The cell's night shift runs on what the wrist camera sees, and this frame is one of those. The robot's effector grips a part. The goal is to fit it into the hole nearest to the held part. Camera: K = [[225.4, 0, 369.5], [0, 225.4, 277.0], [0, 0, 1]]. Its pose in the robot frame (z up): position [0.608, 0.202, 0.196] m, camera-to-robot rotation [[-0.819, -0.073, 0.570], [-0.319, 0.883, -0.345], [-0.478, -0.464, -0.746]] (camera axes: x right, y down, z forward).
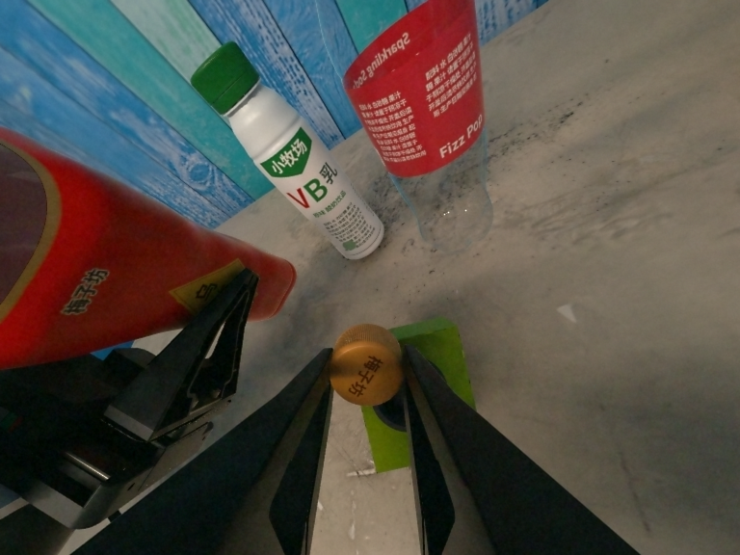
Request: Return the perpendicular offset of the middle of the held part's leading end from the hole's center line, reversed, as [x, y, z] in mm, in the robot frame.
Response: [-18.0, 13.2, -20.3]

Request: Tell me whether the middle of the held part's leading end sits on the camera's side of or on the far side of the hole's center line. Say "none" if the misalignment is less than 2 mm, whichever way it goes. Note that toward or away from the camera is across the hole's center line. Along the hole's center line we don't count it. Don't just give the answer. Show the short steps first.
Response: Leading end at (367, 354), hole at (409, 393)
Gap along the axis ≈ 7.7 mm
Pushed straight in, it lands at (367, 348)
Its miss has a component of 51.5 px towards the camera
Scale that way ≈ 2.04 px/mm
Offset = 51.5 / 2.04 = 25.2 mm
Answer: camera's side

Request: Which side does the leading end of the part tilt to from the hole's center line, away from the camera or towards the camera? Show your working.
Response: Leading end at (367, 354)
10 mm back along its center line: (366, 368)
If it were straight, that would be at (366, 363)
The difference has a component of 5.4 px away from the camera
At about 2.43 px/mm, that's 5.4 / 2.43 = 2.2 mm
Its rear end leans asin(2.2 / 10) = 13° that way, so its leading end points towards the camera
Answer: towards

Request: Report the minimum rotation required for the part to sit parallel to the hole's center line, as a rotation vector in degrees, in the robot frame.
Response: [11, 4, 6]

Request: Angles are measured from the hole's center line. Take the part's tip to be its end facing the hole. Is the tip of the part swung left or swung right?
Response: It's swung right.

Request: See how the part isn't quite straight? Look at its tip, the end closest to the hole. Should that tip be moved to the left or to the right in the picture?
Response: Left

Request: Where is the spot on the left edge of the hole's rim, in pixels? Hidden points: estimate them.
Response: (375, 398)

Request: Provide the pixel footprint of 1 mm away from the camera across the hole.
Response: 2.0

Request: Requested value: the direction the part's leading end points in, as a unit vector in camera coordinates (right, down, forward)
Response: [0.02, -0.25, 0.97]

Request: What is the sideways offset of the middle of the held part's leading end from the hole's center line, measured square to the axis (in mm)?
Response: 30.1
